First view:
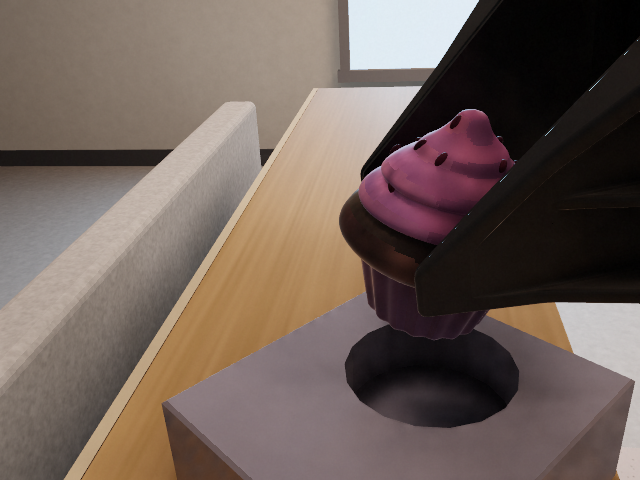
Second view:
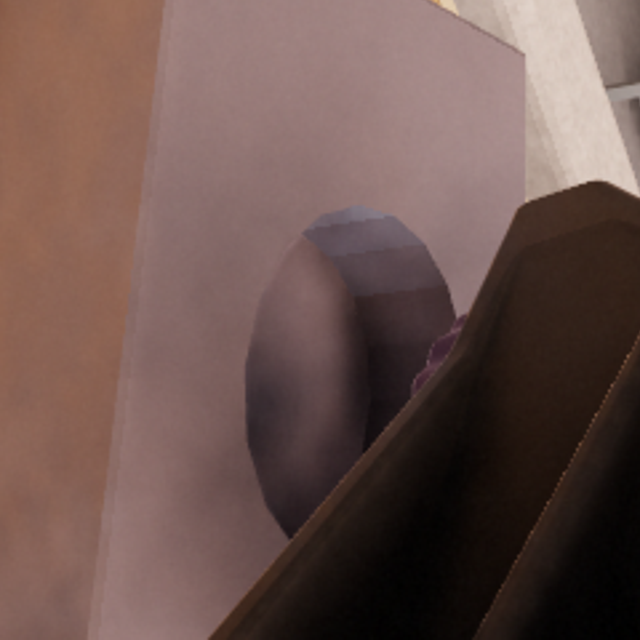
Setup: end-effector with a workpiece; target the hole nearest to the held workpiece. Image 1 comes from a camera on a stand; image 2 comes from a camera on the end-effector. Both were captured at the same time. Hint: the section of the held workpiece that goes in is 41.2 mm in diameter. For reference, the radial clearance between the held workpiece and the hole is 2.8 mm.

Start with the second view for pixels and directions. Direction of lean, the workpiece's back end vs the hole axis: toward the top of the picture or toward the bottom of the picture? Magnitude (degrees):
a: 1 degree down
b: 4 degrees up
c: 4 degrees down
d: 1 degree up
c

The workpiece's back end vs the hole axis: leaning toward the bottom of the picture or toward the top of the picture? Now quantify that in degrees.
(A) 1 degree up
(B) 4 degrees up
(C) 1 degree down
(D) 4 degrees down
D

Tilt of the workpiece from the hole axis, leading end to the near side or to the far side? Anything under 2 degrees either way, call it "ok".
Far side

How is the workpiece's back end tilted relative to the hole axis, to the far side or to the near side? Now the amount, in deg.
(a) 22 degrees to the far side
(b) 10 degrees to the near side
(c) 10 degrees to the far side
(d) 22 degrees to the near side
b

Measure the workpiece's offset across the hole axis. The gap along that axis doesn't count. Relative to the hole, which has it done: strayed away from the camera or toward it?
away

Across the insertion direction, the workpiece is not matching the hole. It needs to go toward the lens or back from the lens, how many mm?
Toward the lens, 7.8 mm.

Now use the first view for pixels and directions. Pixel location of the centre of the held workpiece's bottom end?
(422, 305)

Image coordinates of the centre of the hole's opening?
(430, 367)

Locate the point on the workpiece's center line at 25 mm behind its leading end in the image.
(441, 227)

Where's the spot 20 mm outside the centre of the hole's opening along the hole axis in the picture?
(432, 304)

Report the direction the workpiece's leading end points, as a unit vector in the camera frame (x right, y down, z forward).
[-0.12, 0.86, 0.50]

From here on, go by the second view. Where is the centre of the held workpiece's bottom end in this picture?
(485, 429)

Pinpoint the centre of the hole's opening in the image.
(368, 382)

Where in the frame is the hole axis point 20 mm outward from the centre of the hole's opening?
(497, 369)

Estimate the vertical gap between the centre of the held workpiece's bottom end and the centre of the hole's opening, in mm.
13.0 mm

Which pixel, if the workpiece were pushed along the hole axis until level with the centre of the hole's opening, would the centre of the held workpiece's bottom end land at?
(403, 435)

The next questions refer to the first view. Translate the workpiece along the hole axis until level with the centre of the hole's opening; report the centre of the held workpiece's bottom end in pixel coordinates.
(421, 344)
